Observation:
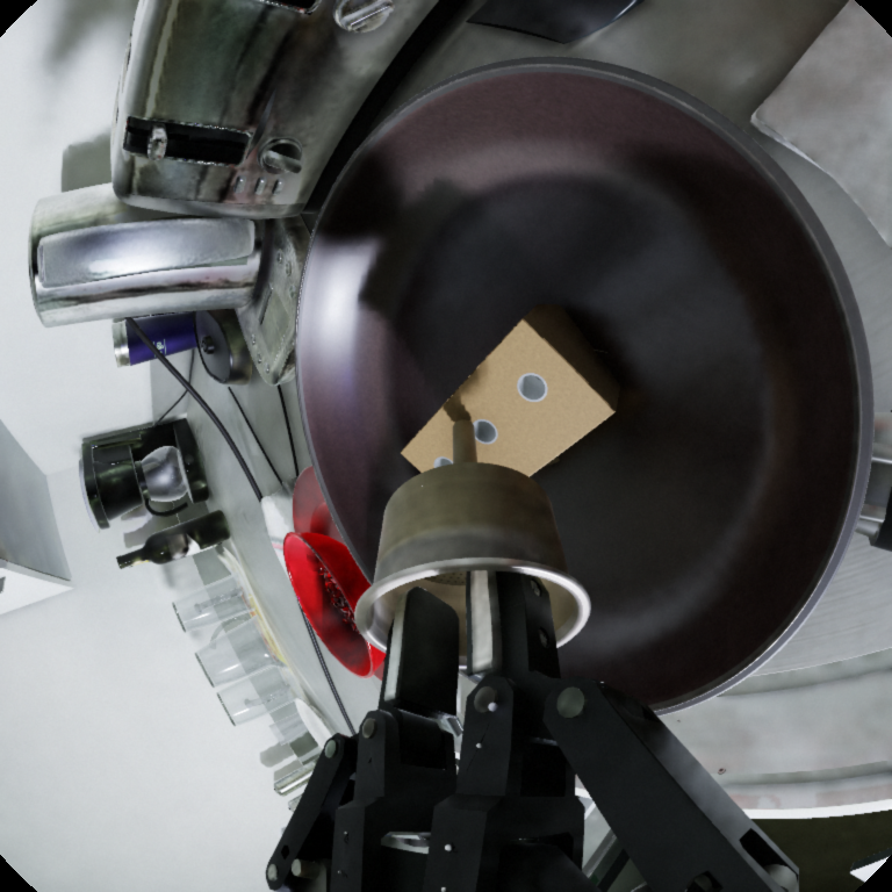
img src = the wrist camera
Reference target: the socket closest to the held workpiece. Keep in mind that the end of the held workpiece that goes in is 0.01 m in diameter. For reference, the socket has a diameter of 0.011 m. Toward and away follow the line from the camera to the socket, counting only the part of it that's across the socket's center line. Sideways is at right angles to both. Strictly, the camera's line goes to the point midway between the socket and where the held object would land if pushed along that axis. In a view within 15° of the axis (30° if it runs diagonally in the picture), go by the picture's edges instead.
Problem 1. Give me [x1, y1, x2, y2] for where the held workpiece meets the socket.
[370, 360, 500, 490]
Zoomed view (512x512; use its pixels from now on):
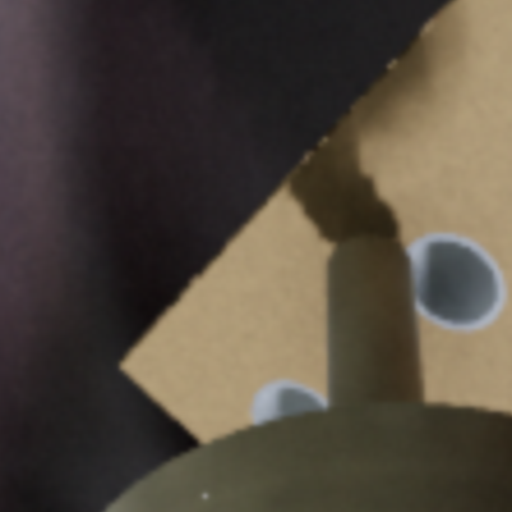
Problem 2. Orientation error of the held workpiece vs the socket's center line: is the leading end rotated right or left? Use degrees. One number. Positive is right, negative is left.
-24
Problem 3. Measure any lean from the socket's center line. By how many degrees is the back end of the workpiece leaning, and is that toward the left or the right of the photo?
24°, toward the right.
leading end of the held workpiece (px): (369, 270)
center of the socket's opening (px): (452, 282)
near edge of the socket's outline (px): (476, 252)
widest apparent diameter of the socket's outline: 96 px
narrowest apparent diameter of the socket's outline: 76 px
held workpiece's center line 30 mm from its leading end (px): (379, 449)
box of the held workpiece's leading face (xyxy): [325, 235, 413, 305]
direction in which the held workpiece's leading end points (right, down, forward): [0.00, -0.63, 0.78]
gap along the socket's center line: 5 mm
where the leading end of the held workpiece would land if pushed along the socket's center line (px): (386, 250)
